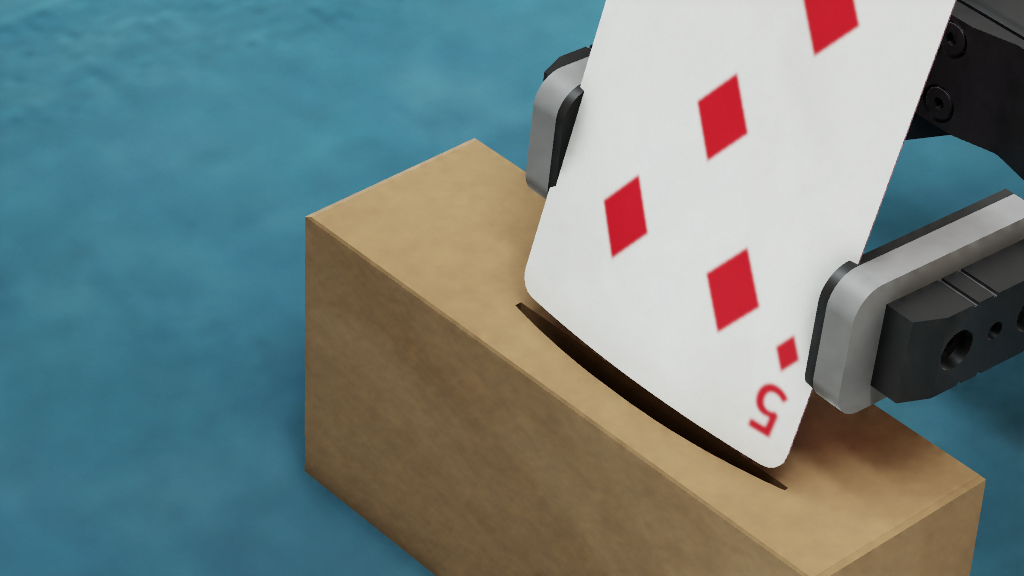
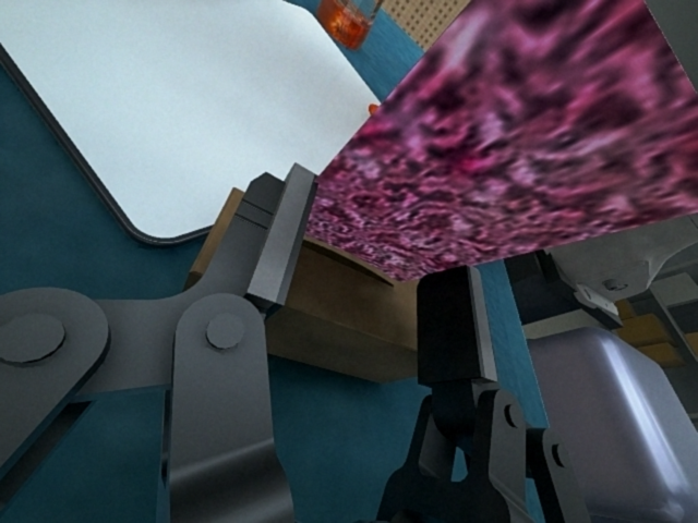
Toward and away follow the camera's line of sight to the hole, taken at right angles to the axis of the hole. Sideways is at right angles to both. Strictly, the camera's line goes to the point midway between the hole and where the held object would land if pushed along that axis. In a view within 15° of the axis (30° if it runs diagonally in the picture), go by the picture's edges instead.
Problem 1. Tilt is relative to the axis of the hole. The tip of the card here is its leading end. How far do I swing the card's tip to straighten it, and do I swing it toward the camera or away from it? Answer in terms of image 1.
11°, away from the camera
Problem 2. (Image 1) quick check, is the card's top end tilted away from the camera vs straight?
yes
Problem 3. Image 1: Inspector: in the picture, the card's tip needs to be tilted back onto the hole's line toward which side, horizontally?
Right
